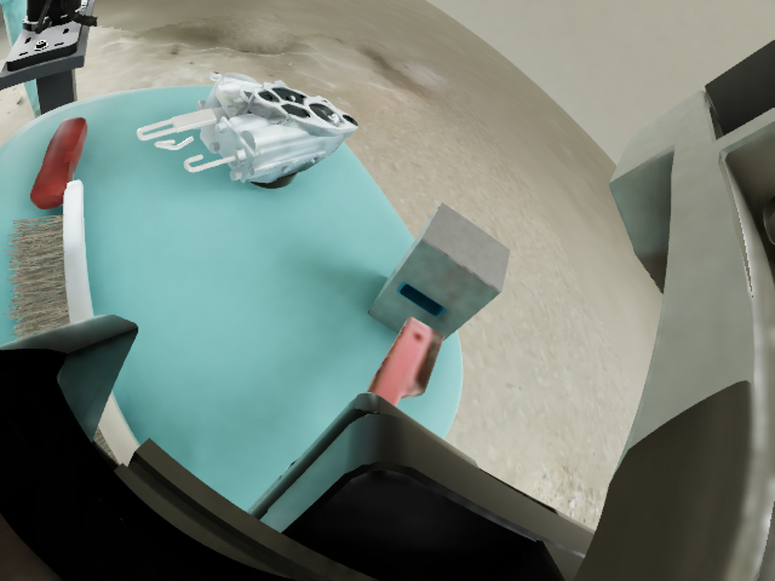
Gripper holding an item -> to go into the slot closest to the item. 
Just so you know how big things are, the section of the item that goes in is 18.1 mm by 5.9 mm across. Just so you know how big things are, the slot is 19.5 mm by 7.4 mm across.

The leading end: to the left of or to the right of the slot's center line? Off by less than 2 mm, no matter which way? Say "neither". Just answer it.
Right
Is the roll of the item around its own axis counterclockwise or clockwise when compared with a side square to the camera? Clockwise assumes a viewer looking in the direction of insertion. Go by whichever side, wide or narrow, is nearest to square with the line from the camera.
Clockwise
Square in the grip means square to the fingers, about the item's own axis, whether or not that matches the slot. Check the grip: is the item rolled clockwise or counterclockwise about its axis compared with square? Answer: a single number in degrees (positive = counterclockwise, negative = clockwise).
8
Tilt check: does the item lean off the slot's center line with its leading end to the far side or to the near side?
Far side
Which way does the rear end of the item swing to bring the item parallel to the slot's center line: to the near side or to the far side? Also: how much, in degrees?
Far side, 5°
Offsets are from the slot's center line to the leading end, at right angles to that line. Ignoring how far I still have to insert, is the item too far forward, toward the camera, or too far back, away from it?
It's too far back.
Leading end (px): (425, 327)
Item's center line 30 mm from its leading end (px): (402, 381)
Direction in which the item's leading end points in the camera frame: [0.36, -0.59, 0.72]
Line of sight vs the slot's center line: 48°
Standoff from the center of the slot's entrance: 6.8 mm
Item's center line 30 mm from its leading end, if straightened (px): (400, 384)
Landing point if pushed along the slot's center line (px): (430, 316)
